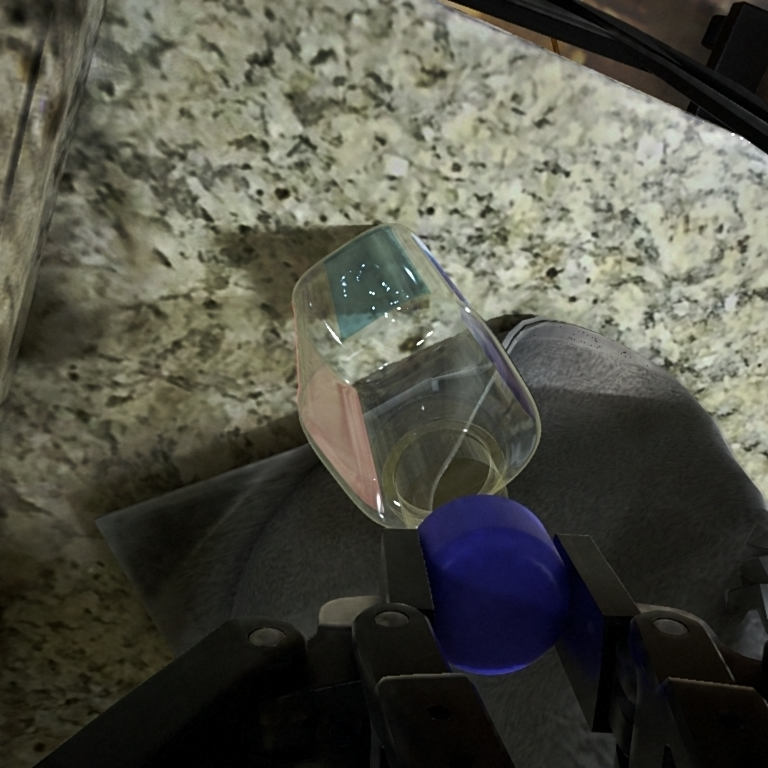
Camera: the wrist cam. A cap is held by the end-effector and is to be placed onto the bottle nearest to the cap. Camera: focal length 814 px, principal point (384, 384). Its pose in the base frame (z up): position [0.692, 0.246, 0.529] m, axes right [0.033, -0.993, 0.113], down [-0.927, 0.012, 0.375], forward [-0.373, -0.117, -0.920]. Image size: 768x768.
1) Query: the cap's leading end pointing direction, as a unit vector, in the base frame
[-0.14, -0.06, -0.99]
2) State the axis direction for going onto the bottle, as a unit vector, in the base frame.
[0.00, 0.00, -1.00]
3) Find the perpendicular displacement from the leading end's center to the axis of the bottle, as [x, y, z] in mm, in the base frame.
[0.4, 0.4, 0.0]
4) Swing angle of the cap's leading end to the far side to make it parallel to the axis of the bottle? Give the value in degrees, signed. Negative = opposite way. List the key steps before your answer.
Leading end at (478, 563)
20 mm back along its center line: (496, 611)
If it were straight, that would be at (502, 624)
The difference has a component of 13.3 px to the near side
At about 4.25 px/mm, that's 13.3 / 4.25 = 3.1 mm
Its tail end leans asin(3.1 / 20) = 9° that way, so its leading end points to the far side
So: -9
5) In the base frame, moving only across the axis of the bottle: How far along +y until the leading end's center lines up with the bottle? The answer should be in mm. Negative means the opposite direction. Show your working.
Move right ≈ -0.3 mm, along [0.37, -0.93, 0.00]
Move to the far side ≈ -0.5 mm, along [-0.93, -0.37, 0.00]
y: -0.3 × -0.93 + -0.5 × -0.37 = 0.5 mm
So: 0.5
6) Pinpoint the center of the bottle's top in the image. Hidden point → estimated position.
(455, 506)
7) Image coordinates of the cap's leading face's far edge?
(502, 625)
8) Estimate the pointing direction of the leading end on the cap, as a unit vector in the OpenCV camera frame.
[-0.05, -0.24, 0.97]
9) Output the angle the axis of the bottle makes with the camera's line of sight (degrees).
33°
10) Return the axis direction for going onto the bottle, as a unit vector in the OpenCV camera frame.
[-0.11, -0.37, 0.92]
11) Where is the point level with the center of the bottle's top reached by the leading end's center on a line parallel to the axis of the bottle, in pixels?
(457, 507)
